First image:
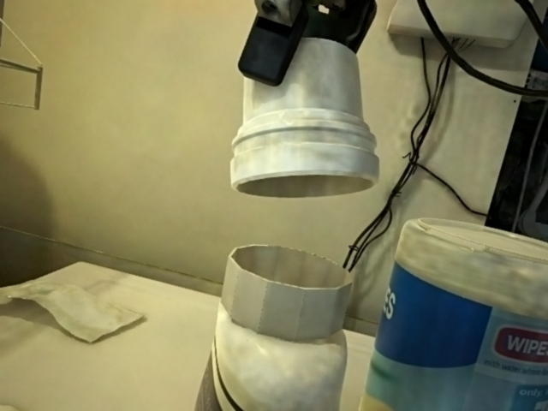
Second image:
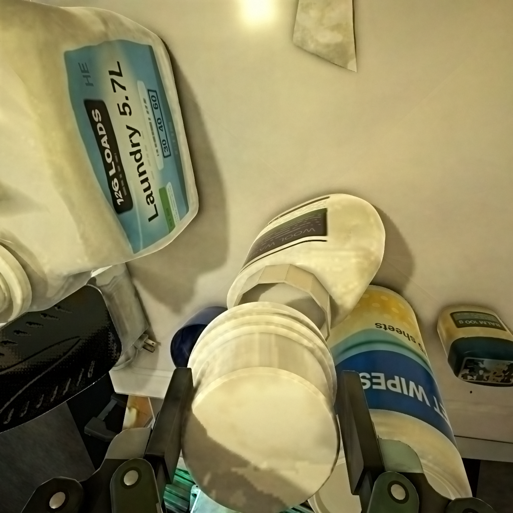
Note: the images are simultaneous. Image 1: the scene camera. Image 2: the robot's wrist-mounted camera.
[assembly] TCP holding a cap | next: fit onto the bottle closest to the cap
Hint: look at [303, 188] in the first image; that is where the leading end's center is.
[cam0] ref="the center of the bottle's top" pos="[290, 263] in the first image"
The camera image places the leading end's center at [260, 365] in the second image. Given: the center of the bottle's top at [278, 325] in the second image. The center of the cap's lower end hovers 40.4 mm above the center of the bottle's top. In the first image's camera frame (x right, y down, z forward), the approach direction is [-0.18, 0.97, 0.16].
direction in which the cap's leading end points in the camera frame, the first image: [0.02, 0.99, -0.12]
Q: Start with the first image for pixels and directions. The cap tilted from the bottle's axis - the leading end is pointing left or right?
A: right
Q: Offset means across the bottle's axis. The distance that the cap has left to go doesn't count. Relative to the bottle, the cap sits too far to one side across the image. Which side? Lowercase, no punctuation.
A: left
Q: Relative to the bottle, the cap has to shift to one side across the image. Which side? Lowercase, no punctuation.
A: right
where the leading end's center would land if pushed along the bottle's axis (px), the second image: [274, 323]
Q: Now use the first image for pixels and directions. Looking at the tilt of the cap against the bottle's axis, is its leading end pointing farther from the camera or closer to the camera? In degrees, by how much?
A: 15° closer
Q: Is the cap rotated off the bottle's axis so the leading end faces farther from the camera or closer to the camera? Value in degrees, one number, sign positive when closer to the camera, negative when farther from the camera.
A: 15
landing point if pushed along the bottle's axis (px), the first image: [288, 264]
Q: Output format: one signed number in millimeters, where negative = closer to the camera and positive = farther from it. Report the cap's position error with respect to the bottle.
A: -2.5
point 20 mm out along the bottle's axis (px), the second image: [272, 343]
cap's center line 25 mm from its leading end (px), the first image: [302, 139]
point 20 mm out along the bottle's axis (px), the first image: [297, 226]
